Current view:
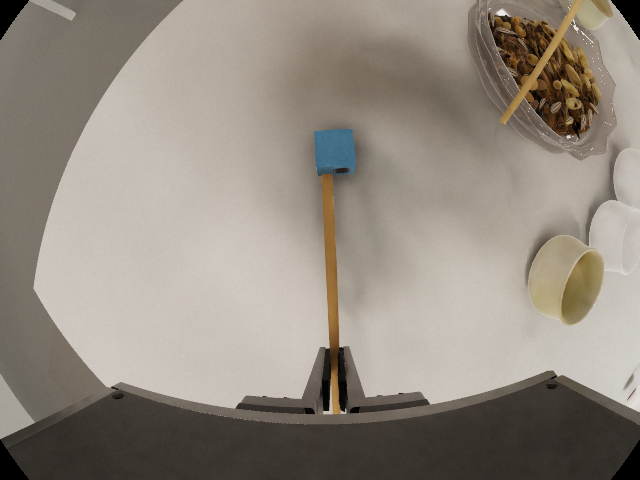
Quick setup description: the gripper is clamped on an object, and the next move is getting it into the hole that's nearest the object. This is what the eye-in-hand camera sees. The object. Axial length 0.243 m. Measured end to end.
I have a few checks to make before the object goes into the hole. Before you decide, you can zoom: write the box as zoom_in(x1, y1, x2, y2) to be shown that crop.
zoom_in(270, 150, 370, 250)
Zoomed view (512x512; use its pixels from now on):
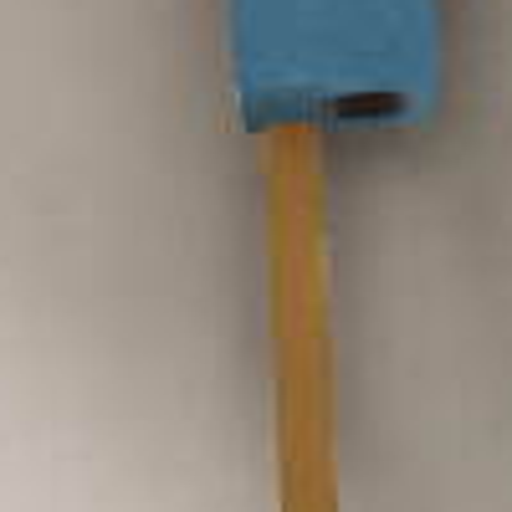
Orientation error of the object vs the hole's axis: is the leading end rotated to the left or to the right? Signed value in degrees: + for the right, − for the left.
0
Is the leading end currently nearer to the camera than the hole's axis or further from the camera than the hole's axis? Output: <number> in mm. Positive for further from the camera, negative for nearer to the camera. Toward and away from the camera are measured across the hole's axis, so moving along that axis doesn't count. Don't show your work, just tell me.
3.0
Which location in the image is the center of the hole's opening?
(365, 106)
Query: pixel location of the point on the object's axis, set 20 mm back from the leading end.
(298, 286)
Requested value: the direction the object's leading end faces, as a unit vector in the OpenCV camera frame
[-0.05, -1.00, 0.00]
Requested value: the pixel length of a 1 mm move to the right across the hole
8.3
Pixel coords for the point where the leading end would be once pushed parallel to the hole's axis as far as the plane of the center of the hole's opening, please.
(290, 118)
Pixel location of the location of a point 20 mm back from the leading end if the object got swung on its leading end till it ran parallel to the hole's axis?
(299, 284)
